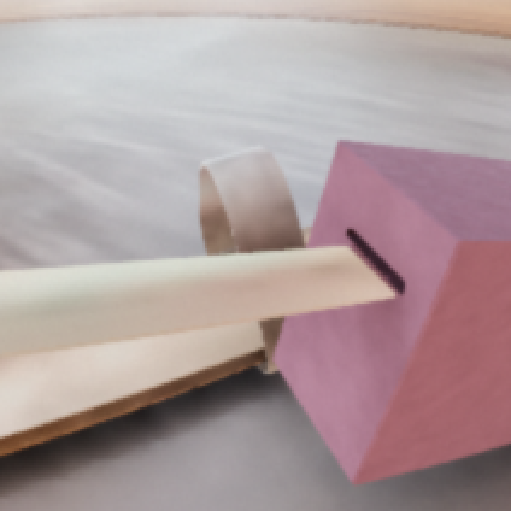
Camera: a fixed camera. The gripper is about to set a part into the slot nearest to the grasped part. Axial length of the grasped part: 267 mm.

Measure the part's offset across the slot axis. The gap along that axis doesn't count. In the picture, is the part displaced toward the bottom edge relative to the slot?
Yes

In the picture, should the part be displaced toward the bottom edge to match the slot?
No

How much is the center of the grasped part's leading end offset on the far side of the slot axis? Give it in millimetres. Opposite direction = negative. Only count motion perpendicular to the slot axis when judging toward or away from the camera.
0
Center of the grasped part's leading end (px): (370, 270)
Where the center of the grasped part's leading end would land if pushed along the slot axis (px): (373, 270)
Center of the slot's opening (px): (374, 257)
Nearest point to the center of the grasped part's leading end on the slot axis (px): (371, 257)

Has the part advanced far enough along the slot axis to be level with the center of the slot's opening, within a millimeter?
Yes

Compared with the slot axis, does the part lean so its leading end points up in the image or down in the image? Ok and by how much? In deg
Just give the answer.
Up, 5 degrees

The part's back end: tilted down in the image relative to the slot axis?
Yes
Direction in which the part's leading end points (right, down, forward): [0.88, -0.08, 0.47]
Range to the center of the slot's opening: 8.3 cm

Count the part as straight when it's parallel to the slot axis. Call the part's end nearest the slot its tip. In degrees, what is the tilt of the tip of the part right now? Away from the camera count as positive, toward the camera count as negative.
-3°

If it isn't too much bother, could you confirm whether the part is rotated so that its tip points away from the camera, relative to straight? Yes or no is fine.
No
